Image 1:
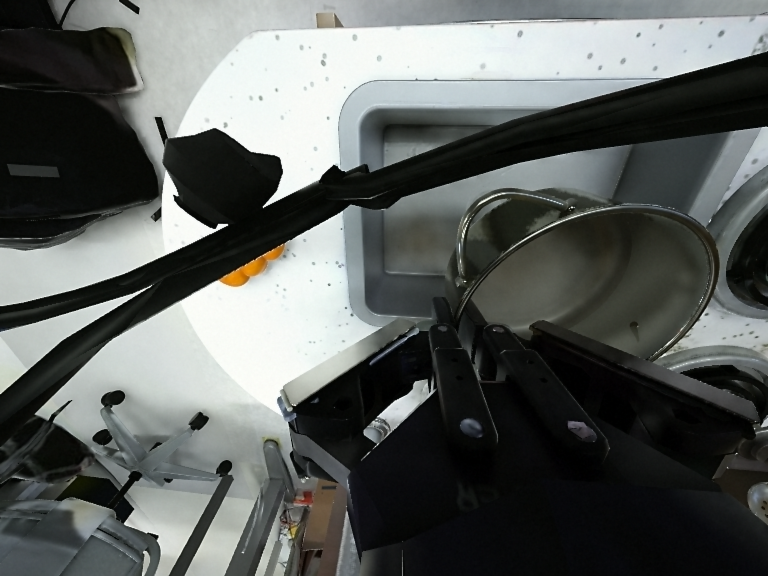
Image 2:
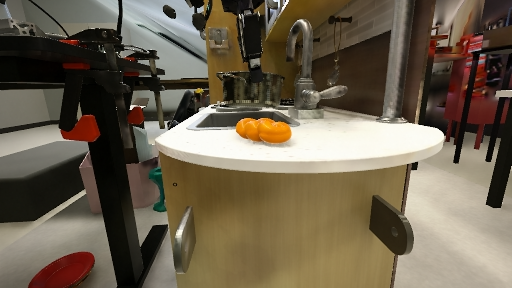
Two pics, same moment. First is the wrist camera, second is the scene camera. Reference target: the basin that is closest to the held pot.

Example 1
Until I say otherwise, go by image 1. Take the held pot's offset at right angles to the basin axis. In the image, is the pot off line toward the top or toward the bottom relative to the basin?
Toward the bottom
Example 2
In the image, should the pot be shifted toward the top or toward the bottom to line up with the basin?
Toward the top
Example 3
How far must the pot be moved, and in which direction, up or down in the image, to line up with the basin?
18.3 mm up
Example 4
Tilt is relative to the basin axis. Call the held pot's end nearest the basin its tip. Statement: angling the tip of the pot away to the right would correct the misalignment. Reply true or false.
true
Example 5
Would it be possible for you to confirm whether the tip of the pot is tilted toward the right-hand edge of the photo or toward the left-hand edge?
It is tilted toward the left-hand edge.
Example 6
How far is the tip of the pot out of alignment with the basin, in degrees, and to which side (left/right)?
6 degrees, left
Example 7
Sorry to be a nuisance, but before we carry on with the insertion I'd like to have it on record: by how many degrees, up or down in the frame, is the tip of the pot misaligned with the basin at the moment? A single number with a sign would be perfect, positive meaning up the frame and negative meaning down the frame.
+4°
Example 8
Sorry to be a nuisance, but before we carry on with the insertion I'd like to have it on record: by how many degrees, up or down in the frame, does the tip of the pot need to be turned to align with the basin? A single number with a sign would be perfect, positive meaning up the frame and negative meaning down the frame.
-4°
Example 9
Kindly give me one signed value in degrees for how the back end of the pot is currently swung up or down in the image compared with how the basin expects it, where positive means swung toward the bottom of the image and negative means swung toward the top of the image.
+4°
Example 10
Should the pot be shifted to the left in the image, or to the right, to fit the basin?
It should be shifted to the left.
